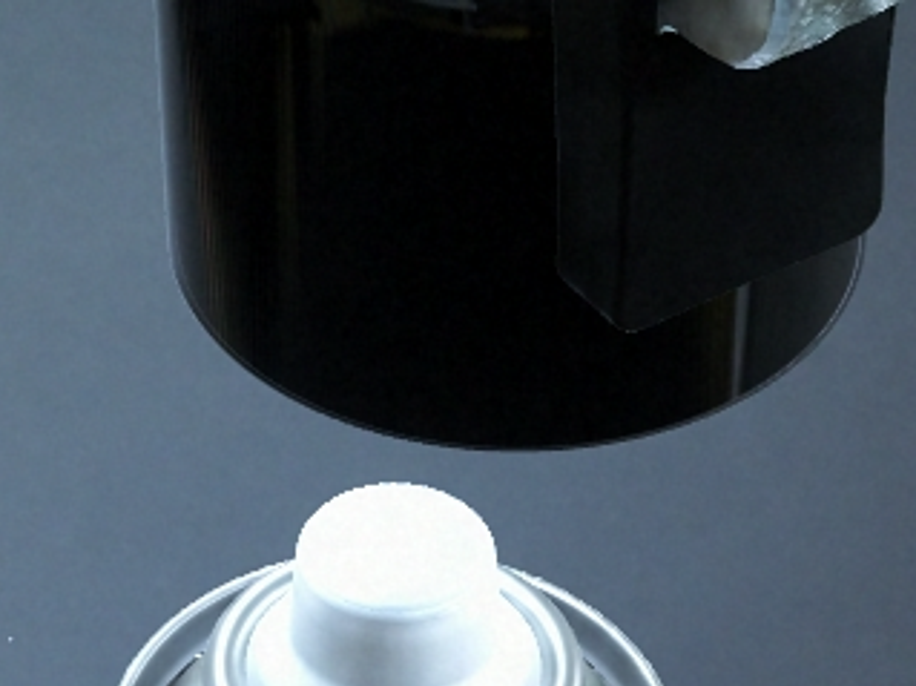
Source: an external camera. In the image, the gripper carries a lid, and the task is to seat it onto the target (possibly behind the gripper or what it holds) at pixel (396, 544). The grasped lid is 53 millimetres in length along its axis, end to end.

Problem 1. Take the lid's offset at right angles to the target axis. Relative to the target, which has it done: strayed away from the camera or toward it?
toward
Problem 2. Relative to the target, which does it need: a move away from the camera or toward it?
away
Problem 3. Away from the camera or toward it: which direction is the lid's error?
Toward the camera.
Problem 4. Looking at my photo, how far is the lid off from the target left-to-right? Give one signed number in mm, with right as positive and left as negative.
+8.5 mm
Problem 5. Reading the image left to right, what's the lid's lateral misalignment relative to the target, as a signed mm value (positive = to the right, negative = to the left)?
+8.5 mm
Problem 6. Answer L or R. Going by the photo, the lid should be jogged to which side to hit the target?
L
